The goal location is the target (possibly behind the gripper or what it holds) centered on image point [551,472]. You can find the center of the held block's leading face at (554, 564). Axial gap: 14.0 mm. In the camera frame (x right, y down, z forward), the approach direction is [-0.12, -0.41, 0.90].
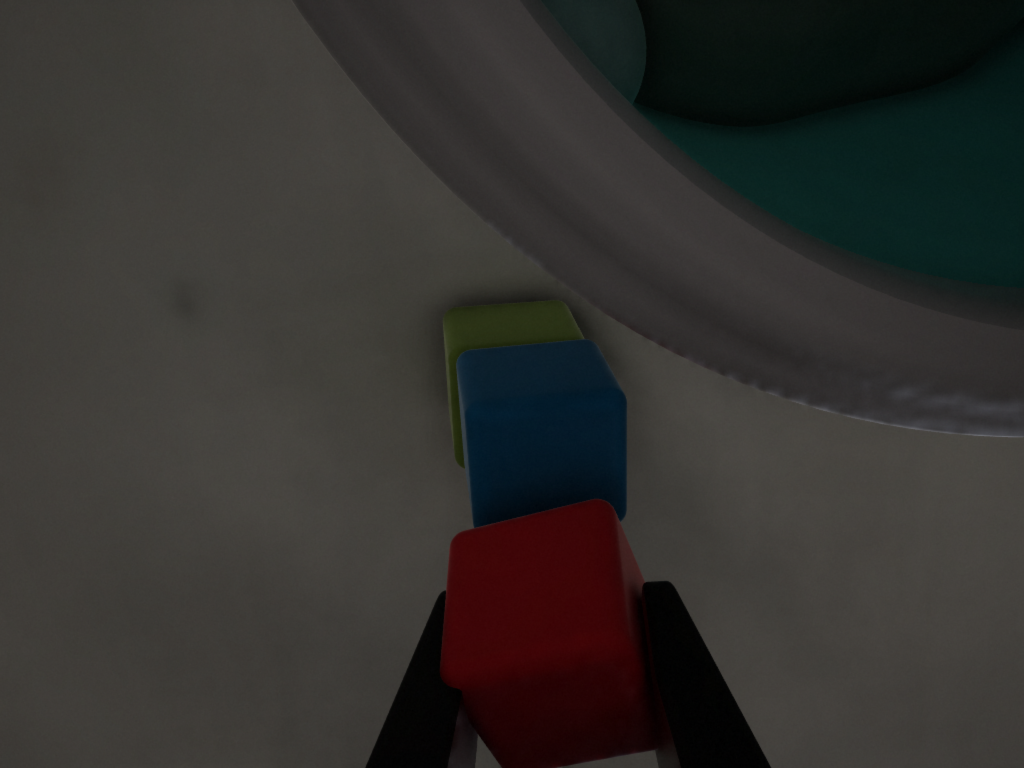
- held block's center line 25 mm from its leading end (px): (559, 712)
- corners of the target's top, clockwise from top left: (468, 412), (627, 397), (626, 528), (478, 543)
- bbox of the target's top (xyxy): [468, 397, 627, 543]
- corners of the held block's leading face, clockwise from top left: (447, 527), (607, 488), (652, 597), (507, 629)
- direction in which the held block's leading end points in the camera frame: [0.01, -0.62, 0.78]
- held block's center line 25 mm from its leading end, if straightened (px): (585, 679)
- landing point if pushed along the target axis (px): (540, 514)

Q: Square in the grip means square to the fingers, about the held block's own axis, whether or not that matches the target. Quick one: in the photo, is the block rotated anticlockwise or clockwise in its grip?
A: It's rotated anticlockwise in its grip.

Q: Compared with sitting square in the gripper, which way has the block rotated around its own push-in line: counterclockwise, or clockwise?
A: It has rotated counterclockwise, by 15 degrees.

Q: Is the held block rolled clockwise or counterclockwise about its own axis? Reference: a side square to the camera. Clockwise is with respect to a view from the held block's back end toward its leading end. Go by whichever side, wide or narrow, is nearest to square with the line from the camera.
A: counterclockwise

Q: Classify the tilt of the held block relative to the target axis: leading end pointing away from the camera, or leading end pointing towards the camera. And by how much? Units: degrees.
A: towards, 12°

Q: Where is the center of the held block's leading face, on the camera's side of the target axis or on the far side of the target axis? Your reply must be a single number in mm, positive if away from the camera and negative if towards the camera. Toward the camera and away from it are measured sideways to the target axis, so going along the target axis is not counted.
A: 7

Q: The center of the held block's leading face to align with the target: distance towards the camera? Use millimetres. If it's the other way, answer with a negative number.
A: 7

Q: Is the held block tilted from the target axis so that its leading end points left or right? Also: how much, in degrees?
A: right, 10°

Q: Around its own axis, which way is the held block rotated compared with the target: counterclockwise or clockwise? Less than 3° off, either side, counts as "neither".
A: counterclockwise
